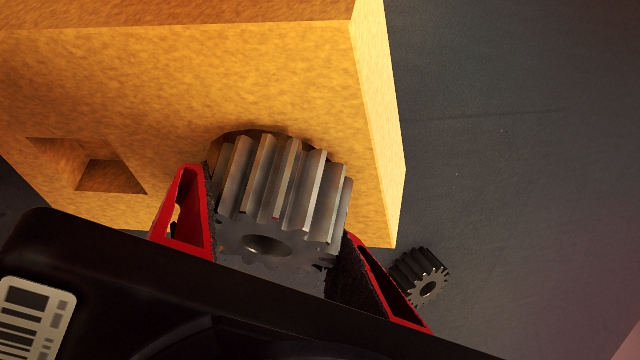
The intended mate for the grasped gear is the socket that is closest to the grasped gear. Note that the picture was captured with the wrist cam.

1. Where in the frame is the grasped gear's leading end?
(285, 171)

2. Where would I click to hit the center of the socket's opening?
(272, 174)

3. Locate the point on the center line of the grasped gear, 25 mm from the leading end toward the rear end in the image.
(265, 245)

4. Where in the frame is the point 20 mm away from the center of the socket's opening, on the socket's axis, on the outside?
(257, 227)

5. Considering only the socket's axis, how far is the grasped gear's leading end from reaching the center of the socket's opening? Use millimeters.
2.4 mm

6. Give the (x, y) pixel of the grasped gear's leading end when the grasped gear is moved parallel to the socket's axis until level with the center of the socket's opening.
(287, 165)

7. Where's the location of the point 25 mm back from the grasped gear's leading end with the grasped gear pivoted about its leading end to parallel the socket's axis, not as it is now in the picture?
(266, 241)

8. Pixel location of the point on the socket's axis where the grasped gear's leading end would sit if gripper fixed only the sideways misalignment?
(271, 180)

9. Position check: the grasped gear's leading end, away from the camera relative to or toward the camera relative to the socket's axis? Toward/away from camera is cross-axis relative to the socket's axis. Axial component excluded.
Toward

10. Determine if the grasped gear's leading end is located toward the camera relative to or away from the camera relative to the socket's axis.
Toward

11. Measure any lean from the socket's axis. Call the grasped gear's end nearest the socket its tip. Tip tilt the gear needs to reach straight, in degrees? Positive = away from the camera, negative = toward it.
+6.1°
